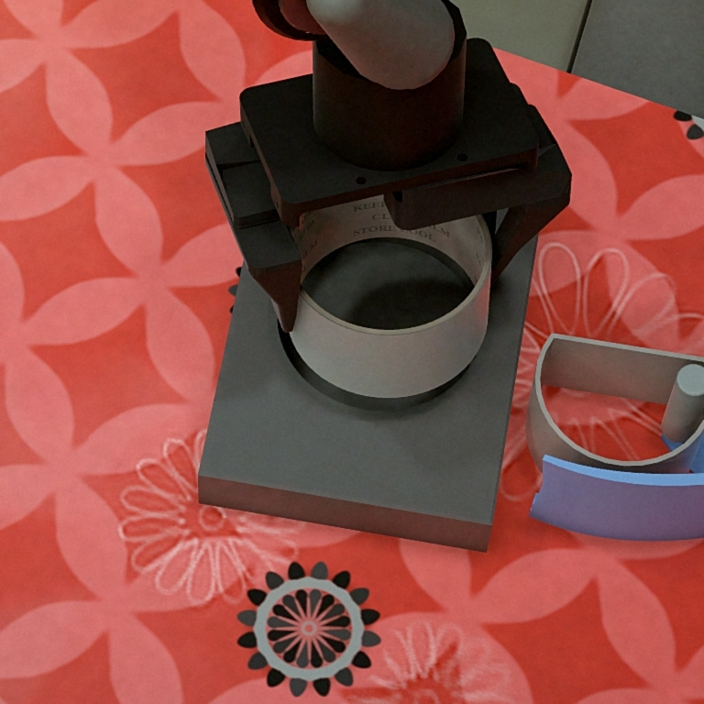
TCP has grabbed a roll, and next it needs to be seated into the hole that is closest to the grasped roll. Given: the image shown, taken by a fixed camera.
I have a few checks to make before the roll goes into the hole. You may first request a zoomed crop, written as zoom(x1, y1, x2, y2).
zoom(200, 150, 560, 510)
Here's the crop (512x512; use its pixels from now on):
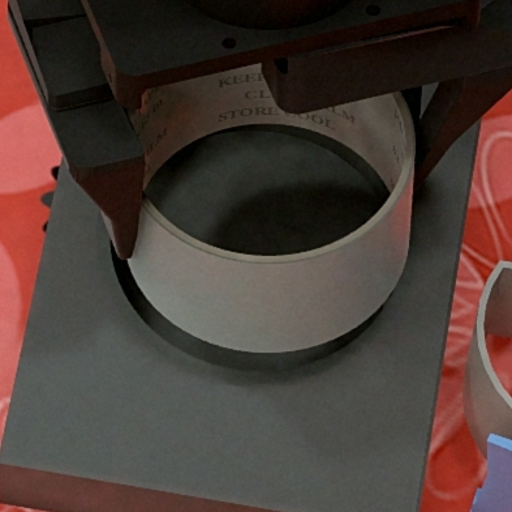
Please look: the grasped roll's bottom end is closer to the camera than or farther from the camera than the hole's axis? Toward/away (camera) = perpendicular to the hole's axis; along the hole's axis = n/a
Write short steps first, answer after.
Bottom at (266, 232), hole at (256, 237)
Gap along the axis ≈ 15.8 mm
Pushed straight in, it lands at (263, 256)
Its miss has a component of 18.3 px closer to the camera
Scale that way ≈ 3.05 px/mm
Offset = 18.3 / 3.05 = 6.0 mm
Answer: closer
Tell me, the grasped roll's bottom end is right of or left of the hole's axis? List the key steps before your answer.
Bottom at (266, 232), hole at (256, 237)
Gap along the axis ≈ 15.8 mm
Pushed straight in, it lands at (263, 256)
Its miss has a component of 9.0 px right
Scale that way ≈ 3.41 px/mm
Offset = 9.0 / 3.41 = 2.6 mm
Answer: right
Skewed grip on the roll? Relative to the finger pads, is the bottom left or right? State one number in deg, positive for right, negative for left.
+2
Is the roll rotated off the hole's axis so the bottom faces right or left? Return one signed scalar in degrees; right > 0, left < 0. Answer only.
+3
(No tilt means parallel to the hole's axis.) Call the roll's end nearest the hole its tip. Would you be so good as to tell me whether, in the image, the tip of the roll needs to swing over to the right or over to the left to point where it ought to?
It needs to swing 3° over to the left.
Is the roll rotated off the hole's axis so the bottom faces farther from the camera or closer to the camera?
closer
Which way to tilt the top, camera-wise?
Toward the camera.
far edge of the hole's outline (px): (270, 108)
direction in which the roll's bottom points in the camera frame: [0.00, 0.55, 0.83]
